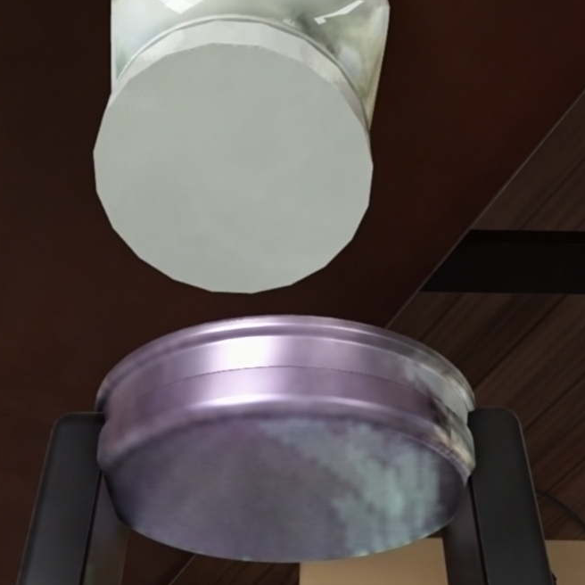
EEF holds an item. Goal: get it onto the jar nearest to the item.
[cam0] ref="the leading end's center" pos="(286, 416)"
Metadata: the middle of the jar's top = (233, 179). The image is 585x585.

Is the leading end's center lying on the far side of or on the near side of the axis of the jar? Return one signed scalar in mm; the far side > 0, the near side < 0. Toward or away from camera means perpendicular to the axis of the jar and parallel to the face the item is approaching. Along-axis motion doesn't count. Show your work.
Leading end at (286, 416), jar at (233, 179)
Gap along the axis ≈ 33.4 mm
Pushed straight on, it lands at (289, 264)
Its miss has a component of 80.1 px to the far side
Scale that way ≈ 6.02 px/mm
Offset = 80.1 / 6.02 = 13.3 mm
Final answer: +13.3
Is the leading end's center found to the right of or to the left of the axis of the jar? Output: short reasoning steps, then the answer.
Leading end at (286, 416), jar at (233, 179)
Gap along the axis ≈ 33.4 mm
Pushed straight on, it lands at (289, 264)
Its miss has a component of 60.8 px right
Scale that way ≈ 6.96 px/mm
Offset = 60.8 / 6.96 = 8.7 mm
Final answer: right
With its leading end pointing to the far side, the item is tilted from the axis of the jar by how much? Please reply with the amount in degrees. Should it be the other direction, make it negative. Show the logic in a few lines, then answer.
Leading end at (286, 416)
10 mm back along its center line: (286, 494)
If it were straight, that would be at (285, 478)
The difference has a component of 19.5 px to the far side
At about 6.19 px/mm, that's 19.5 / 6.19 = 3.2 mm
Its rear end leans asin(3.2 / 10) = 19° that way, so its leading end points to the near side
Final answer: -19
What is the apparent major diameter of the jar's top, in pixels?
279 px
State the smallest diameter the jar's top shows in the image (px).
246 px
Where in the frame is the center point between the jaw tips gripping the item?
(285, 446)
